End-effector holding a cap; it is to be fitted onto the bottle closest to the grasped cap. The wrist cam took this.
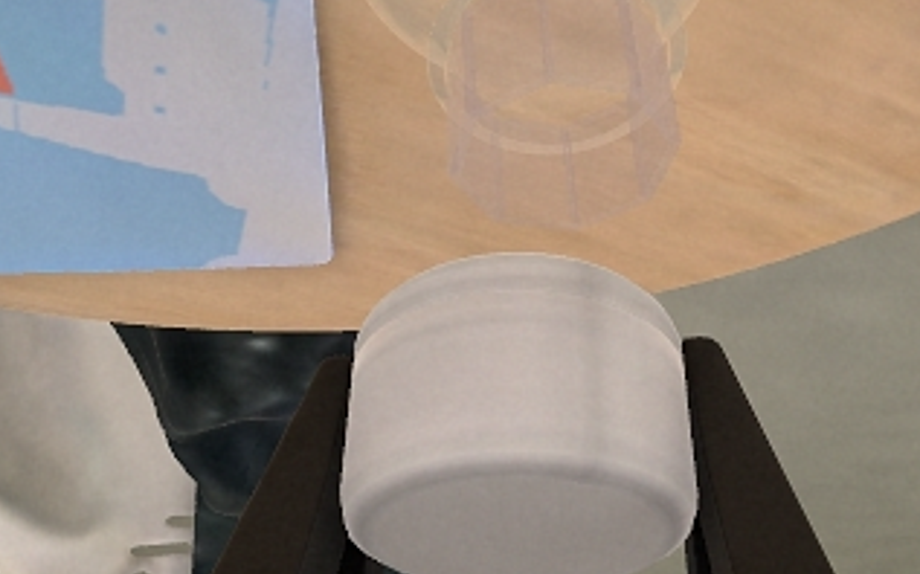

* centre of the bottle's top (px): [564, 159]
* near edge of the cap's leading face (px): [505, 243]
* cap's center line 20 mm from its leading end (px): [518, 522]
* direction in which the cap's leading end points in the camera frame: [0.00, -0.84, 0.55]
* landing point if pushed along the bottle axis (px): [505, 152]
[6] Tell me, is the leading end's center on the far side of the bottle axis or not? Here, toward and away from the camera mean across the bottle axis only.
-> no
